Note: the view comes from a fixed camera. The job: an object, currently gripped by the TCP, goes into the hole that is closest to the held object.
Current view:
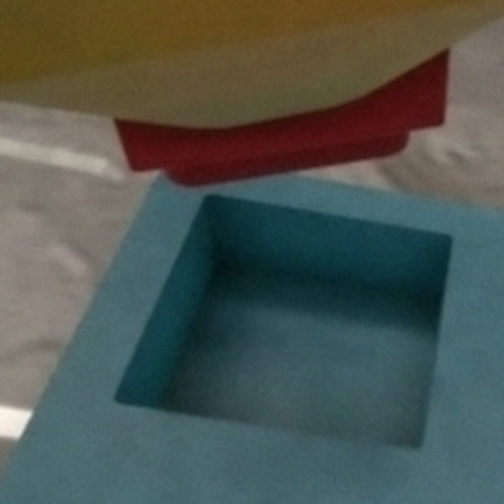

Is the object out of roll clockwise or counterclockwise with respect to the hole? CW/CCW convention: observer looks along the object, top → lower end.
counterclockwise
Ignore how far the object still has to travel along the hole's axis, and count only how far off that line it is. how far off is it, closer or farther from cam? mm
farther, 13.6 mm
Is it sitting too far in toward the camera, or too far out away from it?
Too far out away from it
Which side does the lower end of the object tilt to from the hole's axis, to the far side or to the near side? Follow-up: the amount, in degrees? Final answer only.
far side, 1 degree
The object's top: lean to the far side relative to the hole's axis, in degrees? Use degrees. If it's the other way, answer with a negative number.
-1
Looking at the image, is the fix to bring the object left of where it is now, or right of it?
The fix is to bring it right.
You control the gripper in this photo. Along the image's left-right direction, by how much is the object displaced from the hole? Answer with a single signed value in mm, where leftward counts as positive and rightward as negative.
+2.6 mm
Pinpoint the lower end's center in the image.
[274, 98]
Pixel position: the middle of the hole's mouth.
[303, 308]
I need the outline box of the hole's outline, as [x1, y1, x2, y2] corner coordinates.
[110, 192, 454, 450]
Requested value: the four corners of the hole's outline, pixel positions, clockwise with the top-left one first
[205, 192], [454, 234], [422, 450], [110, 403]
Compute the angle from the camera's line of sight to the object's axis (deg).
53 degrees
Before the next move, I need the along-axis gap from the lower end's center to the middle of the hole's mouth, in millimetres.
22.3 mm
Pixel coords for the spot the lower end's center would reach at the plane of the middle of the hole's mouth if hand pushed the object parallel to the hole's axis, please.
[280, 232]
